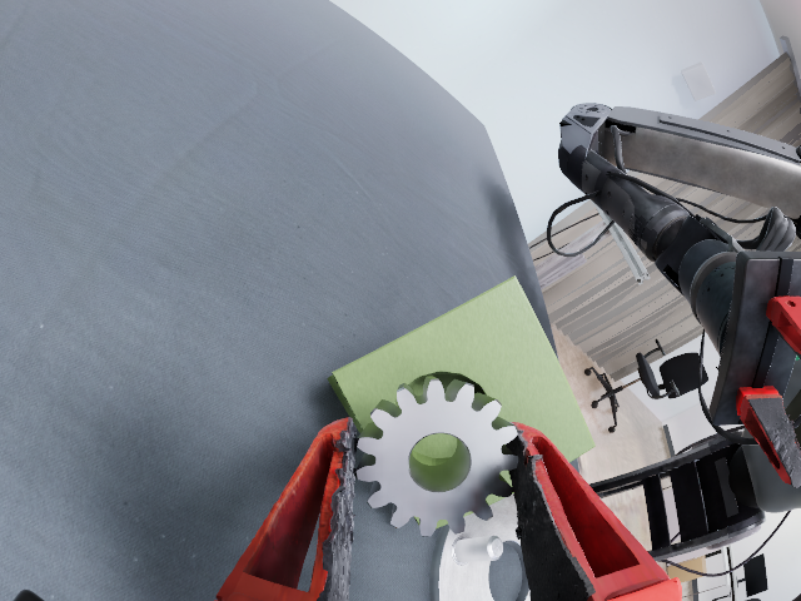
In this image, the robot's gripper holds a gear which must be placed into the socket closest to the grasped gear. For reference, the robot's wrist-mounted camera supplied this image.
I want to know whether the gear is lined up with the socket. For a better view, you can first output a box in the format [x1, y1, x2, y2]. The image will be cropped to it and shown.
[310, 300, 560, 550]
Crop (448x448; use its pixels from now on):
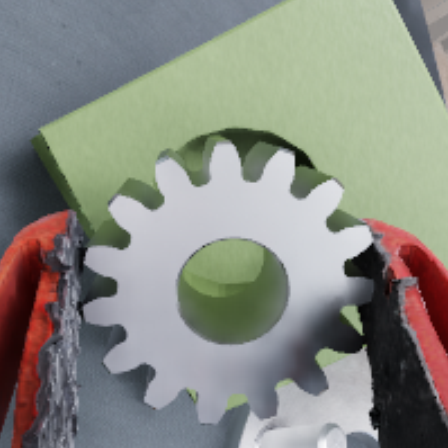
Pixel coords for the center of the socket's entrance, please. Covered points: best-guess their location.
(237, 220)
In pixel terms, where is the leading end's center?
(220, 255)
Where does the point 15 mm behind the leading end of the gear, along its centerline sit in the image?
(227, 275)
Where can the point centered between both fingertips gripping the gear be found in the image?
(224, 255)
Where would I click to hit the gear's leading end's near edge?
(213, 136)
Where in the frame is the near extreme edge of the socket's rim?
(232, 127)
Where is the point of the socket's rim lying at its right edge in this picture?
(332, 212)
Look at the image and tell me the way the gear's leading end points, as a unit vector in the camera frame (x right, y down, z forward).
[0.02, 0.18, 0.98]
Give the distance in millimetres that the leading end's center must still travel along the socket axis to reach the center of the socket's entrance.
36 mm
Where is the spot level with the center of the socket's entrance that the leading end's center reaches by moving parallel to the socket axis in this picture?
(220, 204)
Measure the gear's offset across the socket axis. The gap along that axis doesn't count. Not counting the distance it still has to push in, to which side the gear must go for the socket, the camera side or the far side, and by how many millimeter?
To the far side, 4 mm.
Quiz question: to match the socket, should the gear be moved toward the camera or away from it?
Away from it
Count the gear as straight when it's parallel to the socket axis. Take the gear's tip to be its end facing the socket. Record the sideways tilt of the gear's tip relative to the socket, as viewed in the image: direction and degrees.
Left, 4°
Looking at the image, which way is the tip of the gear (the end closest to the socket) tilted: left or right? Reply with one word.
left
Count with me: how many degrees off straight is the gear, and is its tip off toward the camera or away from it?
7 degrees, away from the camera.
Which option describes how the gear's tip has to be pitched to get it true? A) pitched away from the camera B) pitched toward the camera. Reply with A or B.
B
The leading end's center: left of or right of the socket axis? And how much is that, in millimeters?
4 mm left
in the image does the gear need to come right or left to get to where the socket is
right
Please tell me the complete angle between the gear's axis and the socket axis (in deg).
8
